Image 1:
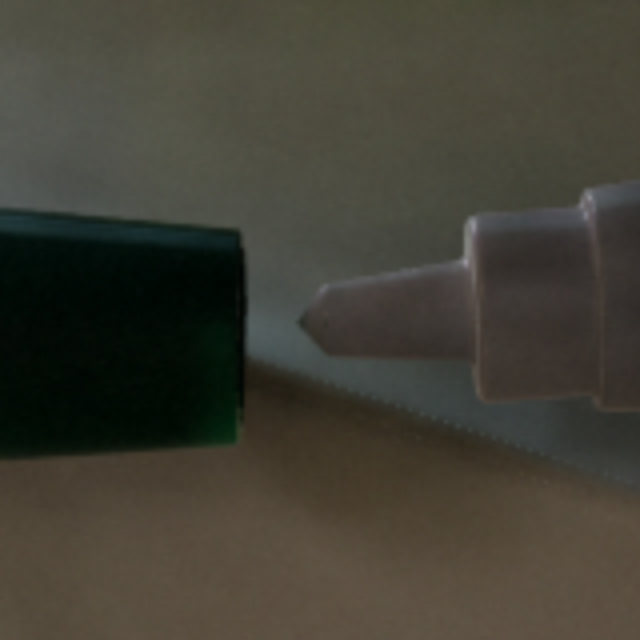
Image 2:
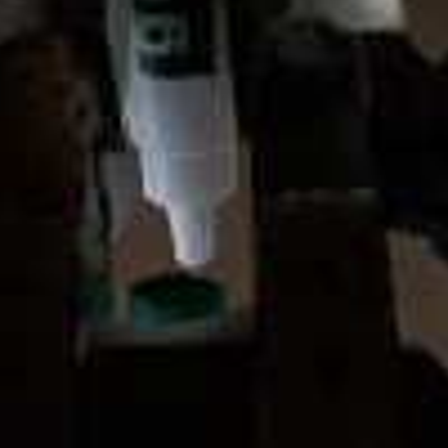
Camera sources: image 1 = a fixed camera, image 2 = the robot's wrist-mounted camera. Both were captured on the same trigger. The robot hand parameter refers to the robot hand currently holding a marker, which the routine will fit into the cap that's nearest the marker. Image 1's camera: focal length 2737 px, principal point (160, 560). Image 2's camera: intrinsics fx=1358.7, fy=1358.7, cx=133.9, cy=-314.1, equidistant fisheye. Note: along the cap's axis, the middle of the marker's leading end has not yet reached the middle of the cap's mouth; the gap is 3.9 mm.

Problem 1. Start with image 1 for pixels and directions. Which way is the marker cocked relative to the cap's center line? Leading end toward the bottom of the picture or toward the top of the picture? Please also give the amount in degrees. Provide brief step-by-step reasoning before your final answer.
Leading end at (296, 323)
10 mm back along its center line: (442, 312)
If it were straight, that would be at (442, 325)
The difference has a component of 13.1 px toward the top of the picture
At about 14.66 px/mm, that's 13.1 / 14.66 = 0.9 mm
Its rear end leans asin(0.9 / 10) = 5° that way, so its leading end points toward the bottom of the picture
Final answer: 5° down
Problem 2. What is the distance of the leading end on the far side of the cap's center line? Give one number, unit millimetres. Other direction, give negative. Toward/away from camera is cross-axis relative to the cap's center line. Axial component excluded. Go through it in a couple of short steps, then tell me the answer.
Image 1: leading end at (296, 323), cap at (241, 338)
Image 2: leading end at (195, 270), cap at (176, 289)
Let g be the gap along the axis, d the offset away from image 1's camera, and s the offset downward in image 1
s ≈ -1.1 mm
In image 1 it looks 3.8 mm out along the axis: 1.0 g + 0.05 d = 3.8
In image 2 it looks 2.6 mm across the axis (right is positive): -0.88 d + 0.47 s = 2.6
Solving: g = 4.0 mm, d = -3.5 mm
Final answer: -3.5
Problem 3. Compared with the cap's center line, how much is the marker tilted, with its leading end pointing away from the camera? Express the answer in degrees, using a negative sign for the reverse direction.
-2
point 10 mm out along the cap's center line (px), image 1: (384, 340)
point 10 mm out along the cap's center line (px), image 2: (177, 224)
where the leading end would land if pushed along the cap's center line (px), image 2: (194, 296)
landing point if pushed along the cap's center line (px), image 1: (239, 322)
